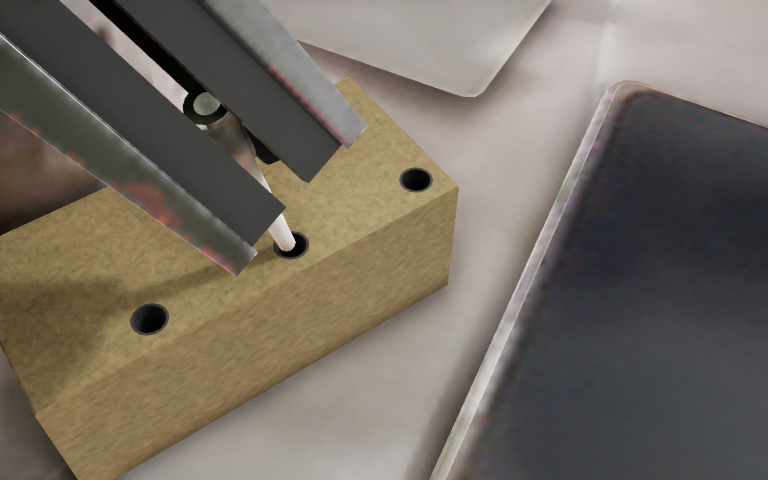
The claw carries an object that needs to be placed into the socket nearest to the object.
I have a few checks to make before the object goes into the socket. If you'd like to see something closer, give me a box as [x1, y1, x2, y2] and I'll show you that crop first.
[230, 180, 330, 280]
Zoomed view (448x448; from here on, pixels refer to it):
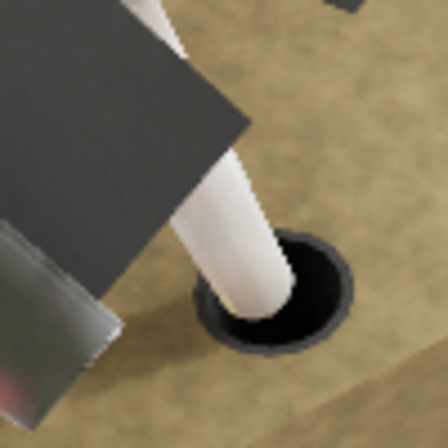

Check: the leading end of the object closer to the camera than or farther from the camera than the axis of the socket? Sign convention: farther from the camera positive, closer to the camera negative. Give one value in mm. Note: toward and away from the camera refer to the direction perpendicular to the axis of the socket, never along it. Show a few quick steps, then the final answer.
Leading end at (256, 285), socket at (274, 292)
Gap along the axis ≈ 1.3 mm
Pushed straight in, it lands at (258, 303)
Its miss has a component of 8.9 px closer to the camera
Scale that way ≈ 18.41 px/mm
Offset = 8.9 / 18.41 = 0.5 mm
=> -0.5

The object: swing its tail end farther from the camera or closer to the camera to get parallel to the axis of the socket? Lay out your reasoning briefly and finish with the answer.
Leading end at (256, 285)
10 mm back along its center line: (195, 183)
If it were straight, that would be at (237, 135)
The difference has a component of 36.8 px closer to the camera
At about 18.98 px/mm, that's 36.8 / 18.98 = 1.9 mm
Its tail end leans asin(1.9 / 10) = 11° that way, so its leading end points farther from the camera
=> farther

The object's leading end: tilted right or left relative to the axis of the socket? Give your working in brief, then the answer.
Leading end at (256, 285)
10 mm back along its center line: (195, 183)
If it were straight, that would be at (237, 135)
The difference has a component of 47.7 px left
At about 24.82 px/mm, that's 47.7 / 24.82 = 1.9 mm
Its tail end leans asin(1.9 / 10) = 11° that way, so its leading end points right
=> right

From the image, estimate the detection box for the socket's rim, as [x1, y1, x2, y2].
[206, 239, 341, 346]
